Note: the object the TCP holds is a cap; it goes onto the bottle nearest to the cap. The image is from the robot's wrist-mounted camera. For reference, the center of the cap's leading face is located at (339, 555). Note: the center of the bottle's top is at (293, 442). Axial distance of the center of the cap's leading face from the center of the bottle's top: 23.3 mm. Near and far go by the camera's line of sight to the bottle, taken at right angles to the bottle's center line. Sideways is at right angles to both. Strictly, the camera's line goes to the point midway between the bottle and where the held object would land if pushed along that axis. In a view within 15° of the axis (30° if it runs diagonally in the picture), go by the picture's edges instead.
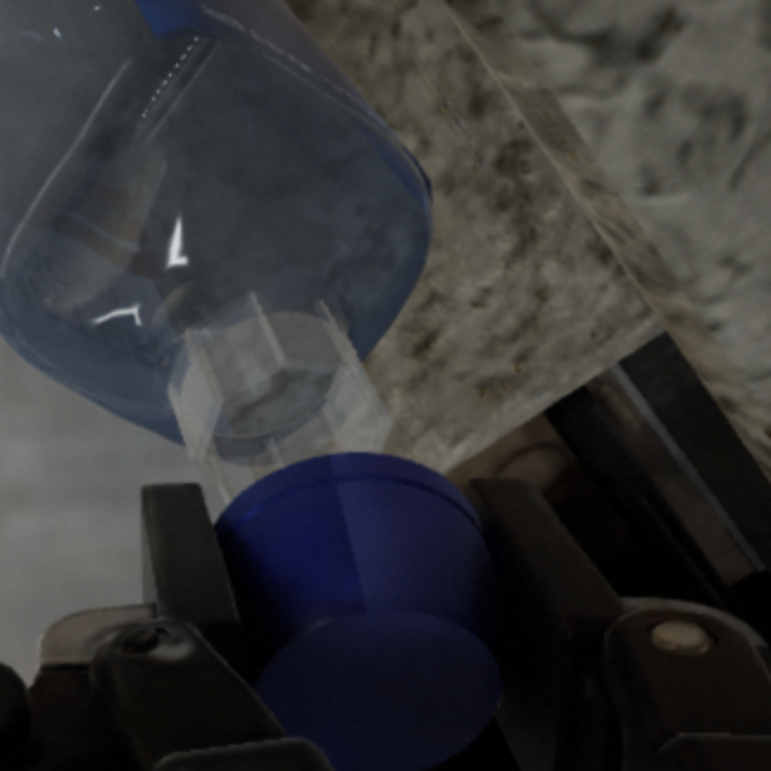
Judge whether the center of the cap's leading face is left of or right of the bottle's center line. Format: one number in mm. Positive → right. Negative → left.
-0.3
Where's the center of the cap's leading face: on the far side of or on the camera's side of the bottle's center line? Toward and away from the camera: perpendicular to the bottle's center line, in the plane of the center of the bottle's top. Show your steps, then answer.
Leading end at (339, 555), bottle at (293, 442)
Gap along the axis ≈ 23.3 mm
Pushed straight on, it lands at (288, 437)
Its miss has a component of 6.9 px towards the camera
Scale that way ≈ 6.11 px/mm
Offset = 6.9 / 6.11 = 1.1 mm
Answer: Camera's side
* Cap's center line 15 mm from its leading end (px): (363, 652)
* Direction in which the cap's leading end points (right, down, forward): [0.01, -0.56, 0.83]
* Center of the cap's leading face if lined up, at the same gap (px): (345, 561)
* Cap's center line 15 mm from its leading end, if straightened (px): (380, 648)
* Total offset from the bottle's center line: 1.2 mm
